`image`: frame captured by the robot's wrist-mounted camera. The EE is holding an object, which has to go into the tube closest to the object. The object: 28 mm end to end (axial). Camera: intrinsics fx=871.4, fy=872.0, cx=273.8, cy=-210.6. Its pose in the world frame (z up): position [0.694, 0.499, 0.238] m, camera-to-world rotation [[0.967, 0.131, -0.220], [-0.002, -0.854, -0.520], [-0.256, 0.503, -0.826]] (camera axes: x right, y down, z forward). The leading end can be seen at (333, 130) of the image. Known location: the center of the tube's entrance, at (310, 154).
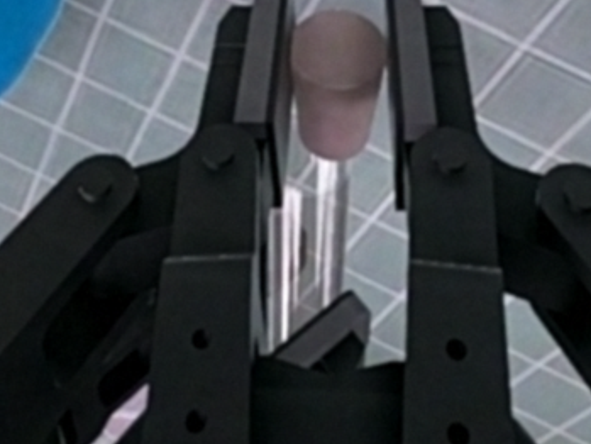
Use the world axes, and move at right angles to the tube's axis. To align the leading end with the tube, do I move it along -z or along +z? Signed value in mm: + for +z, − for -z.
-2.1
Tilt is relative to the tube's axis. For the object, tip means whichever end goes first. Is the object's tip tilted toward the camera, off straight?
No.
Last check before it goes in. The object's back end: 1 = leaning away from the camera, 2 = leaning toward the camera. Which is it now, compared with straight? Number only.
2
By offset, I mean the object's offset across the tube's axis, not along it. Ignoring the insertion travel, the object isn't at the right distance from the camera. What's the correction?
Move it farther from the camera.
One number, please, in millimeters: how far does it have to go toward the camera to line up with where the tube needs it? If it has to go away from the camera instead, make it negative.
-3.0 mm
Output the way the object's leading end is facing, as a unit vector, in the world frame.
[-0.01, -1.00, -0.06]
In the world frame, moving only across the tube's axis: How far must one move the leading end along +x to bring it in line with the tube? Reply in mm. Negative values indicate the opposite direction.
-5.3
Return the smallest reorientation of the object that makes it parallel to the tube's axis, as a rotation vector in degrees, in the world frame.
[-3, 0, 0]
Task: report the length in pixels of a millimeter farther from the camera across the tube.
3.9
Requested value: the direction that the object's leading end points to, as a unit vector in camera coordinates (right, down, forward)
[0.01, 0.82, 0.57]
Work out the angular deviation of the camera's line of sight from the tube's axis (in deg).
35.7°
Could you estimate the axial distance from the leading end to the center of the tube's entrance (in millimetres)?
13.0 mm
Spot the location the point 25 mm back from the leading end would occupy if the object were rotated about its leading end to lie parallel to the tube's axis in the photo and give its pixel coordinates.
(337, 49)
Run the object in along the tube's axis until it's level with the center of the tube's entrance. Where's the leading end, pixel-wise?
(331, 168)
